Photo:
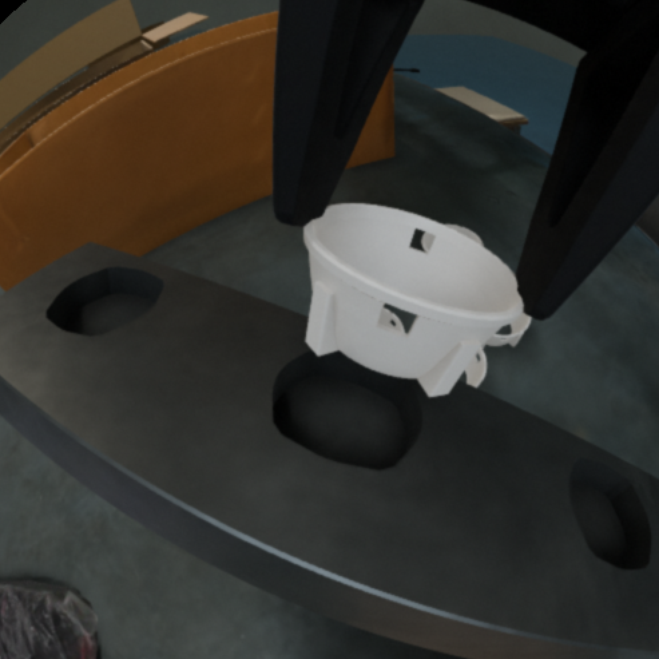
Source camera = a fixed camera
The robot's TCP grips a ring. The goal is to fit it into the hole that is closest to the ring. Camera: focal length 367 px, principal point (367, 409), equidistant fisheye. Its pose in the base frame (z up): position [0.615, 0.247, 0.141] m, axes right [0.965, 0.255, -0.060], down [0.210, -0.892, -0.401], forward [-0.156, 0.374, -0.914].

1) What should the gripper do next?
Shift the ring 2.5 mm to the left. Then guide it straight in.
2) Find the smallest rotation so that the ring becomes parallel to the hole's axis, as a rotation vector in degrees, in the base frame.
[-2, 0, 0]
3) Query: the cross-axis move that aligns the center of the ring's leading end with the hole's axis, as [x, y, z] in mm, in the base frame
[-2.4, 0.1, 0.6]
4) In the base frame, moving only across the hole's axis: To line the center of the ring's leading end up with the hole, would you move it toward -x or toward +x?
-x
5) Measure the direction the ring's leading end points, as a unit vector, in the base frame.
[-0.23, -0.37, -0.90]
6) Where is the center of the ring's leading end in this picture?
(390, 328)
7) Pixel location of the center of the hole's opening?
(350, 400)
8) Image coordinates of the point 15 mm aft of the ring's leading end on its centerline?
(417, 259)
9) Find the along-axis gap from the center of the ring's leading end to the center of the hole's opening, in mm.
21.5 mm
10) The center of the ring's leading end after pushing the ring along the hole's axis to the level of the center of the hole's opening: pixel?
(360, 403)
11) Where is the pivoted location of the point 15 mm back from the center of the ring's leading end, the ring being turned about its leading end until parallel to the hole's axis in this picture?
(417, 258)
